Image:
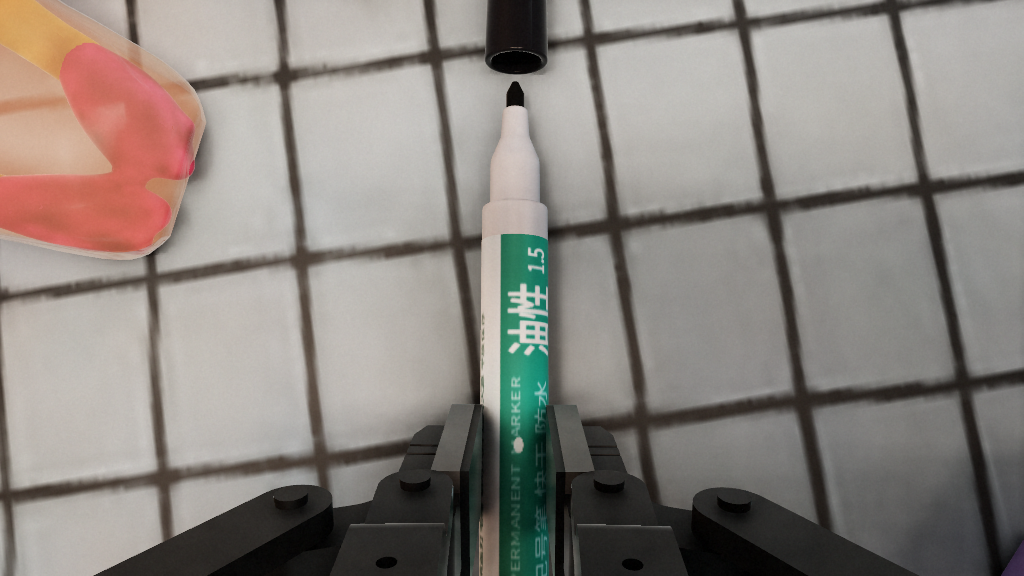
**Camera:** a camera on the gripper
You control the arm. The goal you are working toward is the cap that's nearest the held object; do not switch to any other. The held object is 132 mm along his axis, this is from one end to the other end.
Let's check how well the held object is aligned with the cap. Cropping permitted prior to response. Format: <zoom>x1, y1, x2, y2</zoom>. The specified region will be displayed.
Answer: <zoom>420, 20, 600, 200</zoom>
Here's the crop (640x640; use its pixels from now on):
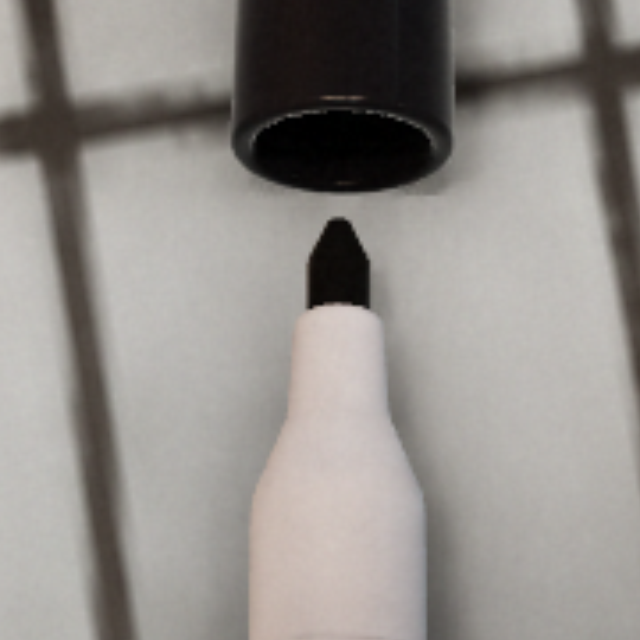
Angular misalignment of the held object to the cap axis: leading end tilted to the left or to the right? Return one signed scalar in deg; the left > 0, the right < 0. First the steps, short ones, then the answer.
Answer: Leading end at (338, 222)
20 mm back along its center line: (338, 503)
If it were straight, that would be at (335, 510)
The difference has a component of 2.5 px to the right
At about 14.97 px/mm, that's 2.5 / 14.97 = 0.2 mm
Its rear end leans asin(0.2 / 20) = 1° that way, so its leading end points to the left
=> 1
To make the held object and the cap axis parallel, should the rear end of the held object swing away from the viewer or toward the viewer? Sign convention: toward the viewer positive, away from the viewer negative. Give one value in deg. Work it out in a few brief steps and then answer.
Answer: If it were straight, the held object would be seen about 68° from end-on
It's seen about 64° from end-on
Its rear end leans 68 - 64 = 4° toward the viewer, so its leading end points away from the viewer
=> -4
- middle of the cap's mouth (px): (342, 151)
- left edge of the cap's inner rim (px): (252, 150)
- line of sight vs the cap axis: 66°
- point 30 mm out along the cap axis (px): (337, 591)
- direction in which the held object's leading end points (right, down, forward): [0.00, -0.98, 0.17]
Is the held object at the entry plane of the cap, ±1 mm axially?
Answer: no
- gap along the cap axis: 3.8 mm
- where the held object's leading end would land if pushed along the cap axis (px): (339, 168)
